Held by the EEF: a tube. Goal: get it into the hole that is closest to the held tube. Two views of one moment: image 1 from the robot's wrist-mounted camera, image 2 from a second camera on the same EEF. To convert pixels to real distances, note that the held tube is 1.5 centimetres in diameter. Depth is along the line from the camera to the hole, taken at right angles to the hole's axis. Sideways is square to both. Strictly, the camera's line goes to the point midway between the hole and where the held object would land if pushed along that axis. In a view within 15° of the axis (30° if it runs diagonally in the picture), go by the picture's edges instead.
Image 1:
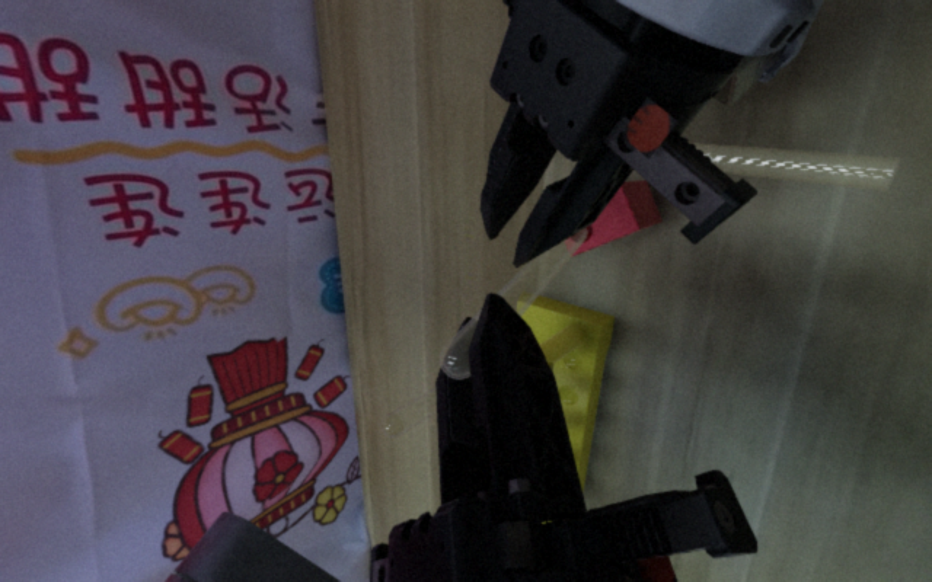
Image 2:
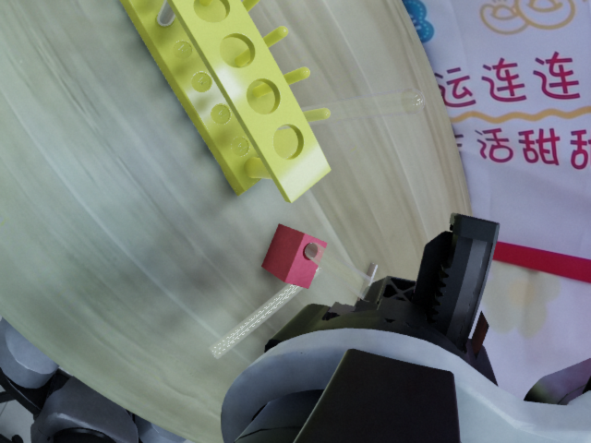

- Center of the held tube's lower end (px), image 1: (575, 232)
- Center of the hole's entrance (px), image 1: (579, 230)
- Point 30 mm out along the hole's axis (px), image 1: (556, 236)
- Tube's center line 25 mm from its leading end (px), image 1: (563, 245)
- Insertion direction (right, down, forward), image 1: [0.65, -0.22, 0.73]
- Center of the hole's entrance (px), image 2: (310, 251)
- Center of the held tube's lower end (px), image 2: (312, 250)
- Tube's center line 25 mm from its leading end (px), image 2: (324, 258)
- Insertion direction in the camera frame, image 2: [-0.54, -0.18, 0.82]
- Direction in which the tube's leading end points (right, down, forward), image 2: [-0.31, -0.17, 0.94]
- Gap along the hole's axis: 3.1 mm
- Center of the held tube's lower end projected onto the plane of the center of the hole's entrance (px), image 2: (310, 249)
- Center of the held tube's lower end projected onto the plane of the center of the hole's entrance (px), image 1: (577, 231)

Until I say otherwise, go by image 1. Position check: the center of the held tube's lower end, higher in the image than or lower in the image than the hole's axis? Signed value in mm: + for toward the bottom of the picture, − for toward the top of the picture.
0.6

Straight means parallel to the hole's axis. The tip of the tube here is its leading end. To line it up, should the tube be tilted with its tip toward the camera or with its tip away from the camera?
Tilt it 7° with its tip toward the camera.

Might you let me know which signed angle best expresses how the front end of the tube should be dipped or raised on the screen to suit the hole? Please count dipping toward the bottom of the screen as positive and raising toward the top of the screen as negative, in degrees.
+13°

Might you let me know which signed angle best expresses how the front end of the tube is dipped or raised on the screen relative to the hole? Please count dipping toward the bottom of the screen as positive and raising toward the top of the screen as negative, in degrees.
-13°
